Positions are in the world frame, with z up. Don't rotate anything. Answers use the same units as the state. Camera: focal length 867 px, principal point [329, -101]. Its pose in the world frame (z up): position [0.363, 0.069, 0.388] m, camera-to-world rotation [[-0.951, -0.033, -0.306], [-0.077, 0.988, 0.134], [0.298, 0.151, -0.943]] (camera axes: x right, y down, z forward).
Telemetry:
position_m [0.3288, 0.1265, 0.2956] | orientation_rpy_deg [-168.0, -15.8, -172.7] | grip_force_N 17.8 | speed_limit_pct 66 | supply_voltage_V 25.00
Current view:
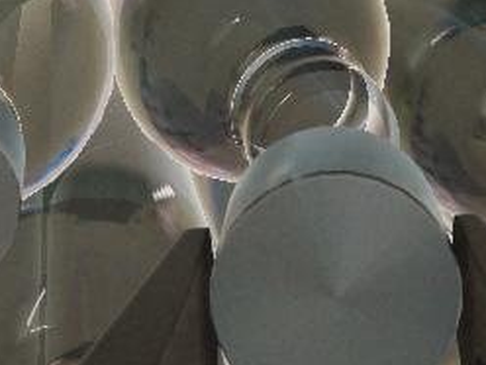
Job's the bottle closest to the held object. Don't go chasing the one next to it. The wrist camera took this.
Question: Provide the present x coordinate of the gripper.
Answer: 0.3288 m

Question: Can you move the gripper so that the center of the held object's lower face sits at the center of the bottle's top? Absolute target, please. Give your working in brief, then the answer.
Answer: Now at [0.3288, 0.1265, 0.2956]
Move by [-0.0090, 0.0019, -0.0292]
x: 0.3288 - 0.0090 = 0.3198
y: 0.1265 + 0.0019 = 0.1284
z: 0.2956 - 0.0292 = 0.2664
Answer: [0.3198, 0.1284, 0.2664]
